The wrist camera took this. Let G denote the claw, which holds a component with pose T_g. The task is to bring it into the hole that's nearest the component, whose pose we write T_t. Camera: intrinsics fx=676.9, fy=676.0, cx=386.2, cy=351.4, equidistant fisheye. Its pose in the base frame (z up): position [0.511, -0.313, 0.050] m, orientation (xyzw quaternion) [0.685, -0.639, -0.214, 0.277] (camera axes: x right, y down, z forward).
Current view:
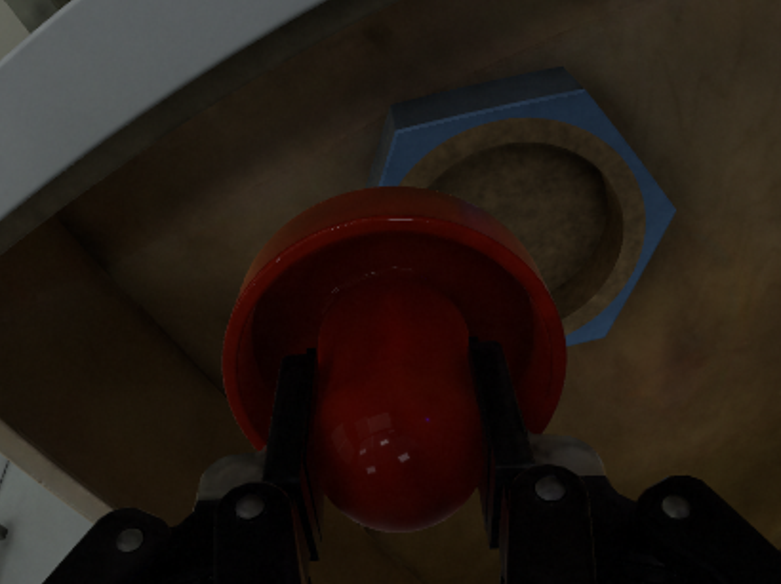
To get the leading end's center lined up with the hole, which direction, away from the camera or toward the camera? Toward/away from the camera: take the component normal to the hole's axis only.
Away
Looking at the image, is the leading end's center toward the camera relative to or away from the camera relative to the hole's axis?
Toward
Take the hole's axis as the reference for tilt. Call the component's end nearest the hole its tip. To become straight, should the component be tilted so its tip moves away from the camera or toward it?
It should be tilted so its tip moves toward the camera.
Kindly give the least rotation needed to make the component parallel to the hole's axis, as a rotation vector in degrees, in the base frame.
[3, -9, 0]
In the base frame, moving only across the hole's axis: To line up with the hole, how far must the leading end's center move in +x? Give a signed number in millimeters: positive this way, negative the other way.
-11.1
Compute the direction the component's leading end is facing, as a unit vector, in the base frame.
[-0.16, -0.06, -0.99]
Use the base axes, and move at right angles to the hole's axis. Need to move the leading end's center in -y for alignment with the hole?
Yes
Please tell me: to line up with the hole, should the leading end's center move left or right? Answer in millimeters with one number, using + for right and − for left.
39.1
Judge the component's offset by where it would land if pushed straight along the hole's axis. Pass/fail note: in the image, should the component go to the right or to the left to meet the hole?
To the right
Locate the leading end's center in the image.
(393,335)
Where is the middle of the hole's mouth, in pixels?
(516,246)
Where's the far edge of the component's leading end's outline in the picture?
(432,451)
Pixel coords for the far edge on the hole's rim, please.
(532,330)
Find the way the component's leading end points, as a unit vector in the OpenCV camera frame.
[-0.02, -0.52, 0.85]
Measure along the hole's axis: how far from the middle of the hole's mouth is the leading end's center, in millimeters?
62.4 mm
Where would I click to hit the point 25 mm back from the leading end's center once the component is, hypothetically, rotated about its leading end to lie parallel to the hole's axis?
(401,411)
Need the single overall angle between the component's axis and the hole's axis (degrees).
10
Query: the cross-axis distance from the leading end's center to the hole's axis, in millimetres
47.7
